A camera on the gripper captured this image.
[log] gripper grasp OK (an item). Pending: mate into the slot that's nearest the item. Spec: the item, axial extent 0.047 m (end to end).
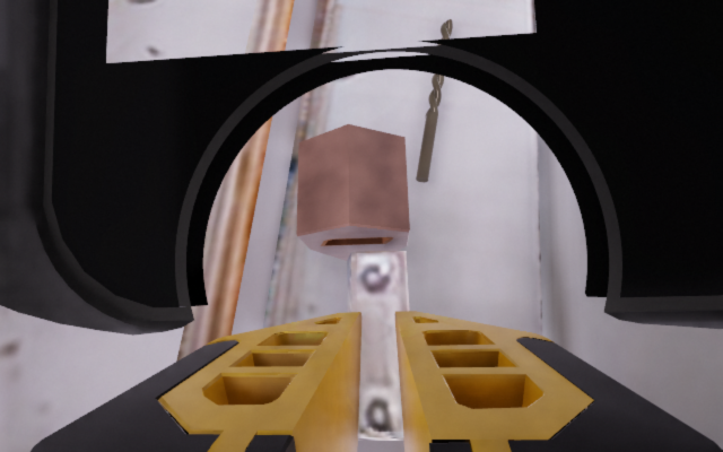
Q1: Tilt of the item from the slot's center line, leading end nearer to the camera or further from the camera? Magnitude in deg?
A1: Further, 6 degrees
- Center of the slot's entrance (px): (355, 241)
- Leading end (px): (375, 252)
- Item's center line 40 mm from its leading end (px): (380, 410)
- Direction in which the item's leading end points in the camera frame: [-0.02, -0.93, 0.36]
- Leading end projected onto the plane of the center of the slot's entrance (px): (375, 241)
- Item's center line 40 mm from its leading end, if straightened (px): (380, 408)
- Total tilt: 6 degrees
